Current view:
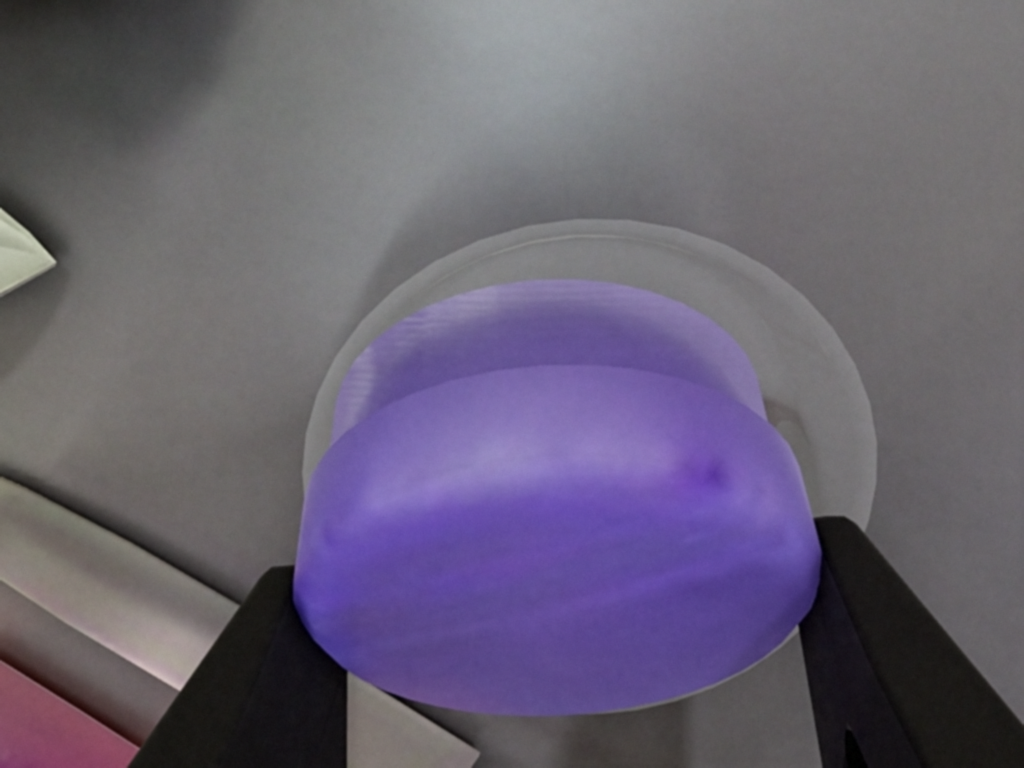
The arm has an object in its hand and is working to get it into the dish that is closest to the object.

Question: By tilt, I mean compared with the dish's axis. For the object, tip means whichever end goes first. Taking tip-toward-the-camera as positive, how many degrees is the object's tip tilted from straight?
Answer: 25 degrees
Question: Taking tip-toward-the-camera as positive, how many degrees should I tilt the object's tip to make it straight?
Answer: -25 degrees
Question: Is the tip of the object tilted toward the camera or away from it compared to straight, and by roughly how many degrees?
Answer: Toward the camera, 25°
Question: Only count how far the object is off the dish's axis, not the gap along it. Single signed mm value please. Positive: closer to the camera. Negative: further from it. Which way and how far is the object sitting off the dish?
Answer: 14.2
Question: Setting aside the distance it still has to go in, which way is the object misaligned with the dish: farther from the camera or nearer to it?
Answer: Nearer
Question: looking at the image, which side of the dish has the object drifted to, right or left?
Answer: left
